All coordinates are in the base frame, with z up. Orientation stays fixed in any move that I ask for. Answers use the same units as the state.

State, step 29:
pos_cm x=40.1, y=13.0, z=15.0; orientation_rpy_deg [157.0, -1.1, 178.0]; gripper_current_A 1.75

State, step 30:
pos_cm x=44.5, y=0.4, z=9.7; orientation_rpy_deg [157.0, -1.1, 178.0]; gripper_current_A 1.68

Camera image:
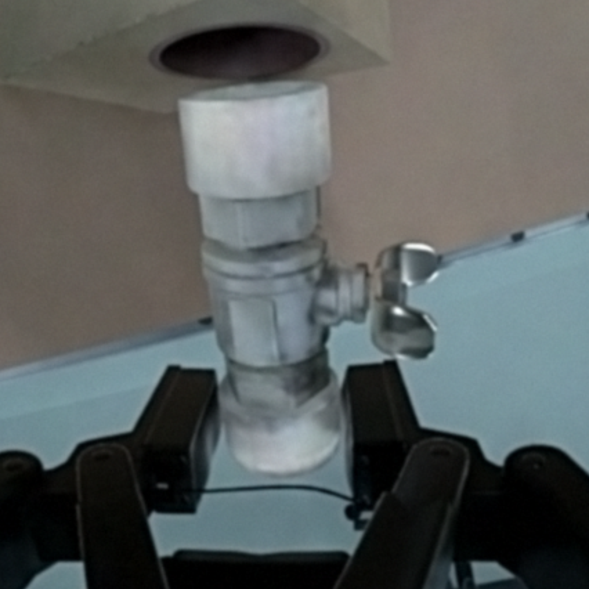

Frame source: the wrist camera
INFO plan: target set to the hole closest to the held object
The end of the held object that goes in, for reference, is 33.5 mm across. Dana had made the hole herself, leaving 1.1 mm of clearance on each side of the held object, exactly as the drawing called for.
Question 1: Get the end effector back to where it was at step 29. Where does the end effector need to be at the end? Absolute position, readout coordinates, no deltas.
x=40.1, y=13.0, z=15.0
